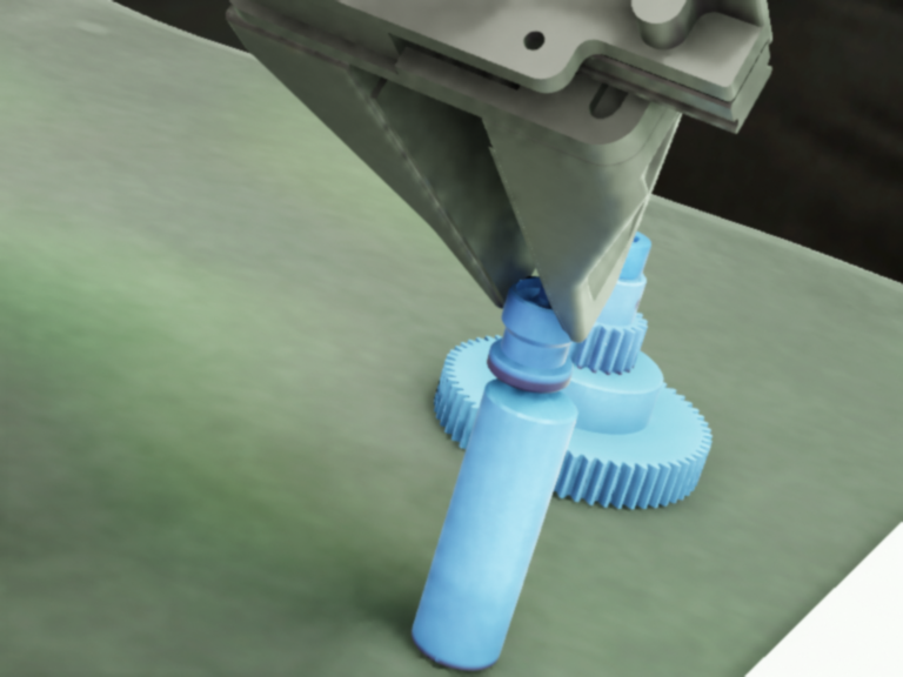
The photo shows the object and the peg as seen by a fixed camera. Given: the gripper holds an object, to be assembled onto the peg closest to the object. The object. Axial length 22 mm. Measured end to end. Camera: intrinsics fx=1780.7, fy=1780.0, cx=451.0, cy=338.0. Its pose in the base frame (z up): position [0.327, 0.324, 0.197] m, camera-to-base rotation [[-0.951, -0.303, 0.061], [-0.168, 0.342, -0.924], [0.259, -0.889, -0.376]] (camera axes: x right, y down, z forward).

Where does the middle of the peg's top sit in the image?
[532, 397]
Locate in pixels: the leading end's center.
[527, 372]
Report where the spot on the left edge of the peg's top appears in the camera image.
[485, 383]
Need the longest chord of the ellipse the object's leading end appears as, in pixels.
86 px
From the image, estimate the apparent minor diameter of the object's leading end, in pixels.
38 px
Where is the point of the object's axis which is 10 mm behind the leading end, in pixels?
[541, 320]
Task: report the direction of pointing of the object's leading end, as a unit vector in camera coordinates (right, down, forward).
[-0.21, 0.88, 0.43]
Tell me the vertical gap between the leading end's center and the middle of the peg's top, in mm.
1.5 mm
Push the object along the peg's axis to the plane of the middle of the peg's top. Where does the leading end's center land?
[525, 381]
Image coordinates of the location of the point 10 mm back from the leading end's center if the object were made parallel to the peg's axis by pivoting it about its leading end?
[544, 319]
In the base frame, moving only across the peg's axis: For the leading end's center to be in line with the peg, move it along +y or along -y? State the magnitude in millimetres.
+y, 5.9 mm
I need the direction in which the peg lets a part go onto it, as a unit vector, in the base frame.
[0.00, 0.00, -1.00]
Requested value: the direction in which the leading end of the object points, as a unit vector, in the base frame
[-0.04, -0.07, -1.00]
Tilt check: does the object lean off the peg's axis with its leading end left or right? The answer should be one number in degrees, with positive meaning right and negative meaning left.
2
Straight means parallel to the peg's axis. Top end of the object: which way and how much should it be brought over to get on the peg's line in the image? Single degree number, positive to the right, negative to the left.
2°
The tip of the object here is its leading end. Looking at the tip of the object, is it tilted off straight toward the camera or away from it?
Away
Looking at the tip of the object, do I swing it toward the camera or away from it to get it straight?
Toward
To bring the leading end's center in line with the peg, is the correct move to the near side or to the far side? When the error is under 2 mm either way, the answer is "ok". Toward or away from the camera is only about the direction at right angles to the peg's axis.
Near side
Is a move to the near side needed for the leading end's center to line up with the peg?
Yes
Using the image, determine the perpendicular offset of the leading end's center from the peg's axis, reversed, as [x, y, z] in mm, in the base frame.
[-2.0, 5.9, 0.0]
